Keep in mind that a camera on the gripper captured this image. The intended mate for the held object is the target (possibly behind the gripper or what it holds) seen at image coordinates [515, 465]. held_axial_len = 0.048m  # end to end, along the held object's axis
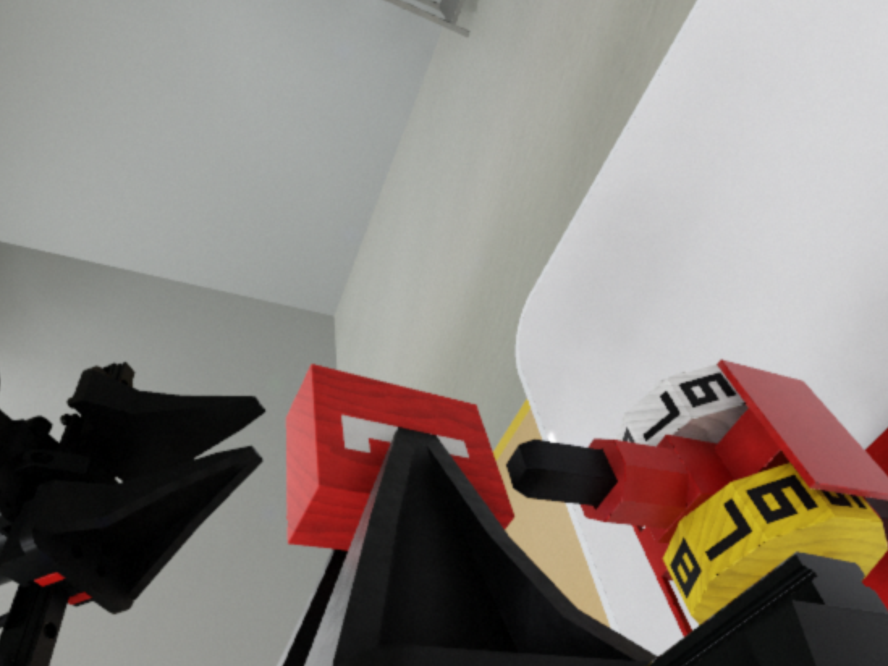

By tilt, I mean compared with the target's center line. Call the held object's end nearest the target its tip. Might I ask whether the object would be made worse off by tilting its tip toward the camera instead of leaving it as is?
No
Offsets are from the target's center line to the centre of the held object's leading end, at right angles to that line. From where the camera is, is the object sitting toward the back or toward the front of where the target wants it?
front
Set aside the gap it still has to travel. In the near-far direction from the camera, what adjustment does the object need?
Move it farther from the camera.
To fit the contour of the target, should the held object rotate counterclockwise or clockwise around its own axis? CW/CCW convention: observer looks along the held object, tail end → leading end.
Clockwise
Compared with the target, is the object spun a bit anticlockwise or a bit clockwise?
anticlockwise
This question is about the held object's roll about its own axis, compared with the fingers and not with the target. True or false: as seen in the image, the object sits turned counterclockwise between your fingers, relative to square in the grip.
True
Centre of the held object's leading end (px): (477, 479)
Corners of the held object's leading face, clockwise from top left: (477, 404), (516, 516), (478, 565), (447, 450)
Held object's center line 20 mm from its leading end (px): (409, 467)
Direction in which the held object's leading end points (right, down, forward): [0.84, 0.25, 0.48]
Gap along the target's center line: 12.1 mm
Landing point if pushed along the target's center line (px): (517, 484)
